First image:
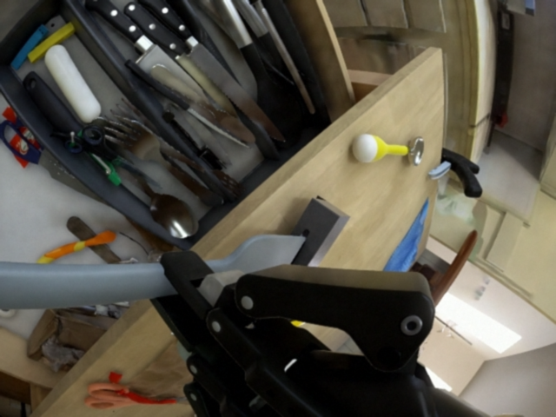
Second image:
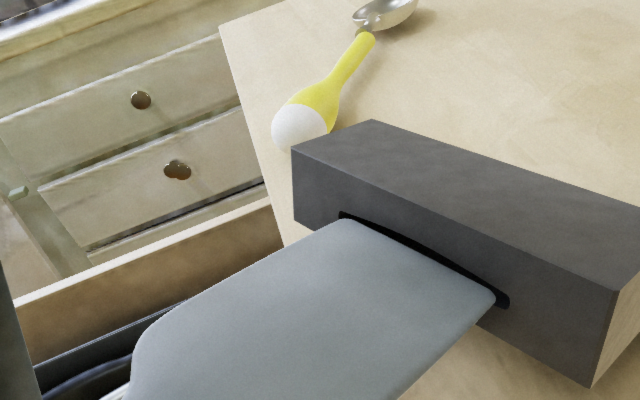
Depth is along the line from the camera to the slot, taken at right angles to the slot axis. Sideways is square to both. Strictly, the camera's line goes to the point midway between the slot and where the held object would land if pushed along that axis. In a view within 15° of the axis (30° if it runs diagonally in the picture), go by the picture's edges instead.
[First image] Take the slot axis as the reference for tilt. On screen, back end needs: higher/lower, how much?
Lower, 4°

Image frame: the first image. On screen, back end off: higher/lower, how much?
Higher, 4°

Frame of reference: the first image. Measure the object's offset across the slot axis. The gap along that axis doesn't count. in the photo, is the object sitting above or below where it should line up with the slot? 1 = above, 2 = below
2

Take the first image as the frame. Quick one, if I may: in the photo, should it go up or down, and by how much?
Up, 3.2 mm

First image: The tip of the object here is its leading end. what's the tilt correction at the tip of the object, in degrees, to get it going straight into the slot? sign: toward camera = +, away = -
-4°
